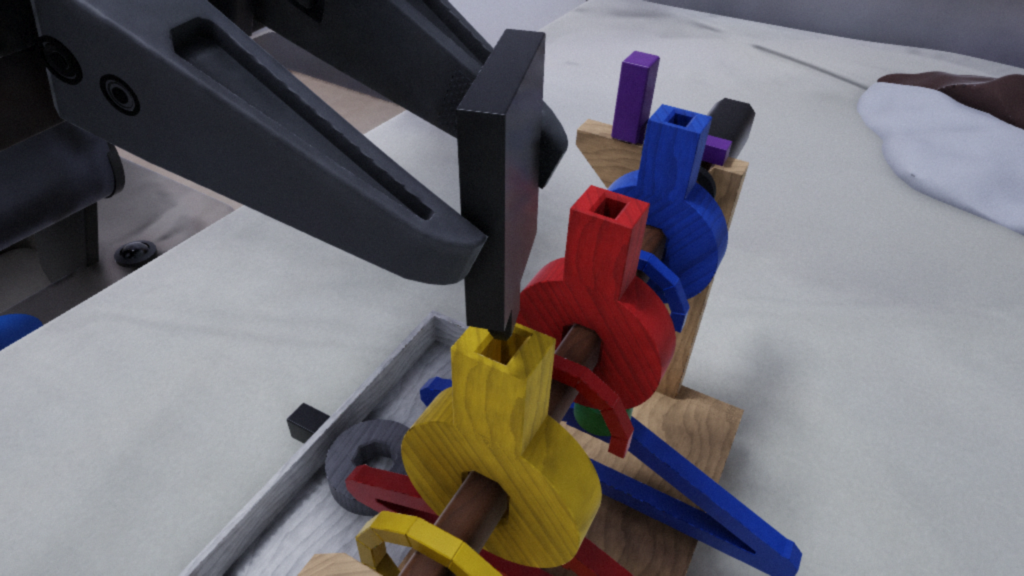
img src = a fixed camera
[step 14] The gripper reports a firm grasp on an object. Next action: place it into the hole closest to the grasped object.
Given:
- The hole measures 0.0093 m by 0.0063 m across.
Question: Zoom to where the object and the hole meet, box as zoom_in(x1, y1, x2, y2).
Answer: zoom_in(390, 190, 590, 390)
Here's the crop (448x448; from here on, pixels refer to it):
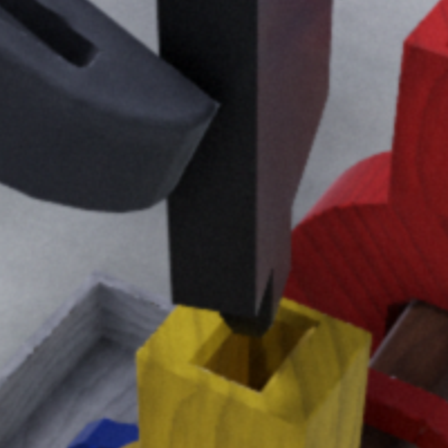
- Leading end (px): [255, 314]
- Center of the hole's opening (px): [255, 342]
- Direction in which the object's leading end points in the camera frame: [-0.01, 0.74, 0.67]
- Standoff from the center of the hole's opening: 3.2 mm
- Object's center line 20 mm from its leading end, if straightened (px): [261, 145]
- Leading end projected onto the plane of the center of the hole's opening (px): [254, 338]

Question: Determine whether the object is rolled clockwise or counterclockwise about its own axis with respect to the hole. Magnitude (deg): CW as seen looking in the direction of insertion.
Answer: 16 deg counterclockwise

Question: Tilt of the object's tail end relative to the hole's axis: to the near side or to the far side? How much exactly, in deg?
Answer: 1 deg to the near side

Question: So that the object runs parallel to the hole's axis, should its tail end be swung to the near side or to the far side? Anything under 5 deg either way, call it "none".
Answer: none

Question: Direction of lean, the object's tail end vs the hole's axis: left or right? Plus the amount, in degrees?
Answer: 1 deg left

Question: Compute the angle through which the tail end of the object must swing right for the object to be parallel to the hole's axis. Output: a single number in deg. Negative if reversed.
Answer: 1
